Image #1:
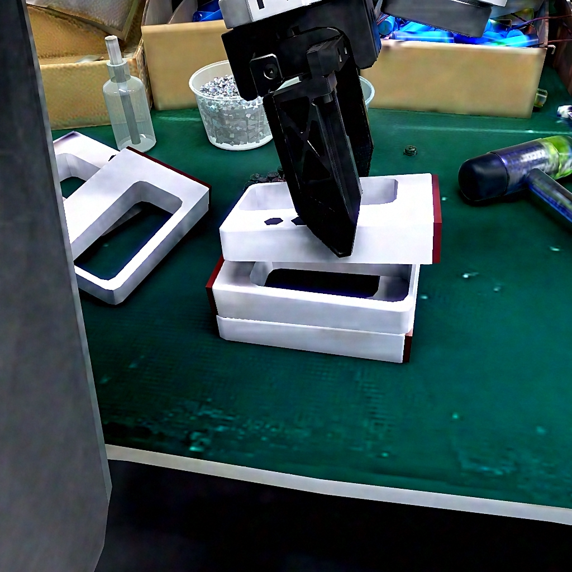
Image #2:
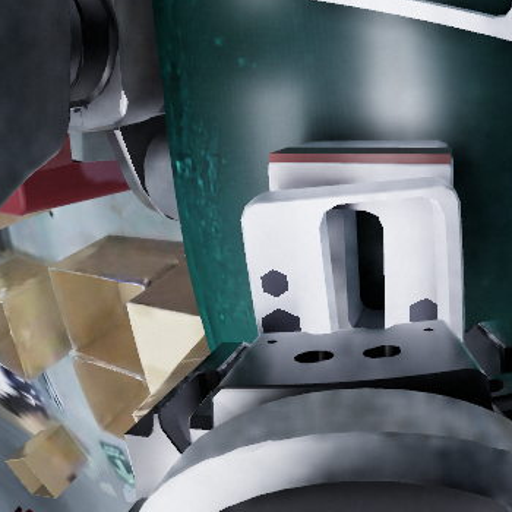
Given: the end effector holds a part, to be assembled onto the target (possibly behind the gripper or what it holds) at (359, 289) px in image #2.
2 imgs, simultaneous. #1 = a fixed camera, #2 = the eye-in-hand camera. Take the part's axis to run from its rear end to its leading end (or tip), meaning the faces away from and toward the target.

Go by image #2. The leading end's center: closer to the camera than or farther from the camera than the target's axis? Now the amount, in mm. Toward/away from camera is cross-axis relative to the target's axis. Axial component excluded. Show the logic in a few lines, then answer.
Image #2: leading end at [362, 323], target at [359, 289]
Image #1: leading end at [334, 233], target at [319, 255]
Let g be the gap along the axis, d the offset away from image #2's camera, and s the offset to the right in image #2
s ≈ 6.0 mm
In image #2 it looks 10.8 mm out along the axis: 0.51 g + 0.86 d - 0.03 s = 10.8
In image #1 it looks 10.9 mm out along the axis: 0.77 g - 0.36 d + 0.52 s = 10.9
Solving: g = 12.6 mm, d = 5.3 mm
=> farther, 5.3 mm

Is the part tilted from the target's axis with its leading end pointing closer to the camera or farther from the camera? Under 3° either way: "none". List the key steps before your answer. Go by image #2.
Leading end at [362, 323]
10 mm back along its center line: [362, 337]
If it were straight, that would be at [355, 339]
The difference has a component of 3.7 px closer to the camera
At about 2.36 px/mm, that's 3.7 / 2.36 = 1.6 mm
Its rear end leans asin(1.6 / 10) = 9° that way, so its leading end points farther from the camera
=> farther

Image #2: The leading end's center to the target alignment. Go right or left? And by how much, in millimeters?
left, 6.0 mm

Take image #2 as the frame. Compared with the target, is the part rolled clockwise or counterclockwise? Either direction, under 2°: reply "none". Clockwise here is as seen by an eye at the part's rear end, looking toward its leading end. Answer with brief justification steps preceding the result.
Across its leading end, its midline runs from [270, 329] to [454, 313]
Matched to the target, that would run from [269, 324] to [454, 319]
So it's rolled about 4° counterclockwise
=> counterclockwise

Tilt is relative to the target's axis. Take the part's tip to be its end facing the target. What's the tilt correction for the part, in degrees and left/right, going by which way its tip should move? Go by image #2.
11° right

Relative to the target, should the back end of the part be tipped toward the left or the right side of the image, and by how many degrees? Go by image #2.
Toward the left side, 11 degrees
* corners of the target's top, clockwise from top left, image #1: [244, 209], [423, 226], [412, 312], [206, 286]
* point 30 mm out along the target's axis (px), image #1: [318, 207]
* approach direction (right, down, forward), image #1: [0.06, 0.74, 0.67]
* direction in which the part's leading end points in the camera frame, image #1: [0.07, 0.88, 0.47]
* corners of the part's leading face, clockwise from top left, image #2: [249, 192], [449, 174], [454, 420], [291, 433]
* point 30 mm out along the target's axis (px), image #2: [338, 332]
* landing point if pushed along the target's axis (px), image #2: [369, 306]
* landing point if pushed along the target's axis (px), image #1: [334, 252]
